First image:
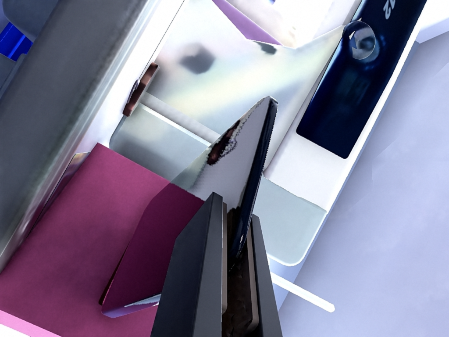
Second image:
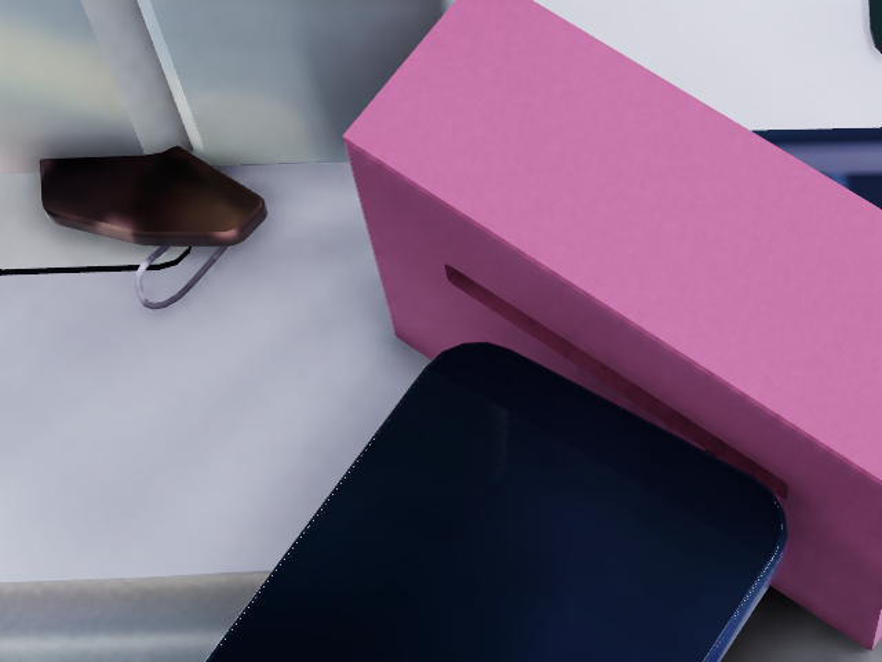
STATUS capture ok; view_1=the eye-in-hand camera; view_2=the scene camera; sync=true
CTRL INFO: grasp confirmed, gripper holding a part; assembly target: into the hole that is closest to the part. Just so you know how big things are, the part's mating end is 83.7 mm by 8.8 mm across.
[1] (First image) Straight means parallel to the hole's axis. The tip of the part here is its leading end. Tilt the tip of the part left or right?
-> Right
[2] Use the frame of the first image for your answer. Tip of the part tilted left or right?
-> Left
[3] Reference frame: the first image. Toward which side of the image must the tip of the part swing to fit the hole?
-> Right
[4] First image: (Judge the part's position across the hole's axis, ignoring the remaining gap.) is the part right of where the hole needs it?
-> no
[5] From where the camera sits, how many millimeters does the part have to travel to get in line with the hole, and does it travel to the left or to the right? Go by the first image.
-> 3.3 mm, to the right
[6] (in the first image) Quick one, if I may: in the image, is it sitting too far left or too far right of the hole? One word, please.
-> left
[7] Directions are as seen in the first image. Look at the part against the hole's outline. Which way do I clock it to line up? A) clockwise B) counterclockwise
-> A
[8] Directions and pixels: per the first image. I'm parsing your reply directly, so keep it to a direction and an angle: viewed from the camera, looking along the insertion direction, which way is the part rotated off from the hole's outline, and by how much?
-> counterclockwise 4°
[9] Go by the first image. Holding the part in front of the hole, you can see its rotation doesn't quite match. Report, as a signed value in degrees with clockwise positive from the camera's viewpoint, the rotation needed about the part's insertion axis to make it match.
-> +4 degrees
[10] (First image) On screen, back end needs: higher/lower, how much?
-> Higher, 6°
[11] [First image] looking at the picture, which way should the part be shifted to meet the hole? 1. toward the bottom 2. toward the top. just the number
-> 2
